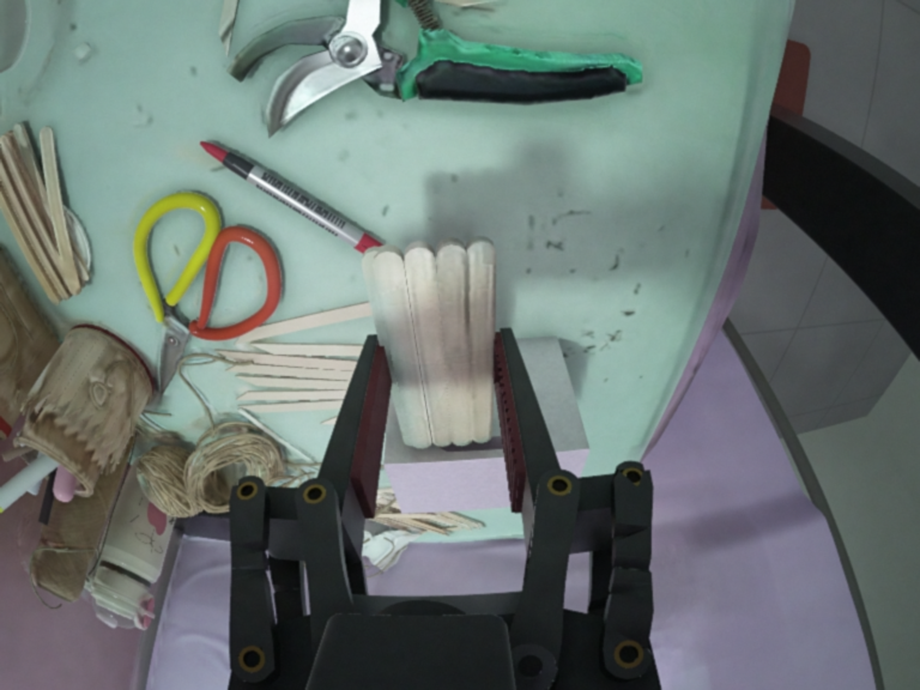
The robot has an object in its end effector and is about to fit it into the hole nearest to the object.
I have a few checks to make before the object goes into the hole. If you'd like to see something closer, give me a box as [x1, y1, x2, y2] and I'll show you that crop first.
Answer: [300, 120, 650, 470]
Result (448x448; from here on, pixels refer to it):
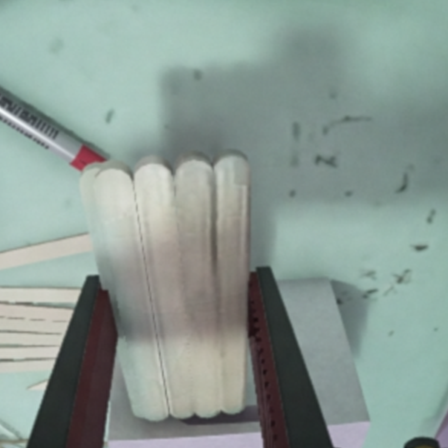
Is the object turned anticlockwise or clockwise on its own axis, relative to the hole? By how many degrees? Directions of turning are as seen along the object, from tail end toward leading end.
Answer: anticlockwise, 1.9°
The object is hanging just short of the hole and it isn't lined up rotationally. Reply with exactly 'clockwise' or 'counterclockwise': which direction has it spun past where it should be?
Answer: counterclockwise
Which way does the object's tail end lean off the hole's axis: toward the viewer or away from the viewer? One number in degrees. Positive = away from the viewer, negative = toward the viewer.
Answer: -1.2
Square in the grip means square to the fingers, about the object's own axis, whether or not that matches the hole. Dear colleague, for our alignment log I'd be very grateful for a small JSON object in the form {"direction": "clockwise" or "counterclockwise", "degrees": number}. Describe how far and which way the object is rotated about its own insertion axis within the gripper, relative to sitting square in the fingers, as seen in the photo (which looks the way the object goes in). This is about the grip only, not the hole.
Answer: {"direction": "counterclockwise", "degrees": 2.6}
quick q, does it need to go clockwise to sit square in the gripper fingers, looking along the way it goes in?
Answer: yes
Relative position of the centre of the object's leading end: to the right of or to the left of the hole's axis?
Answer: left
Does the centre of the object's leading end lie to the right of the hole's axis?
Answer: no
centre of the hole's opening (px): [238, 414]
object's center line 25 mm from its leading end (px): [186, 376]
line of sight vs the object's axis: 32.7°
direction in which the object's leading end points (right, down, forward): [0.04, 0.71, 0.70]
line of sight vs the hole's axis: 33.5°
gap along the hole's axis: 2 mm
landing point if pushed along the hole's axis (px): [190, 416]
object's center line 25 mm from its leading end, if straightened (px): [185, 375]
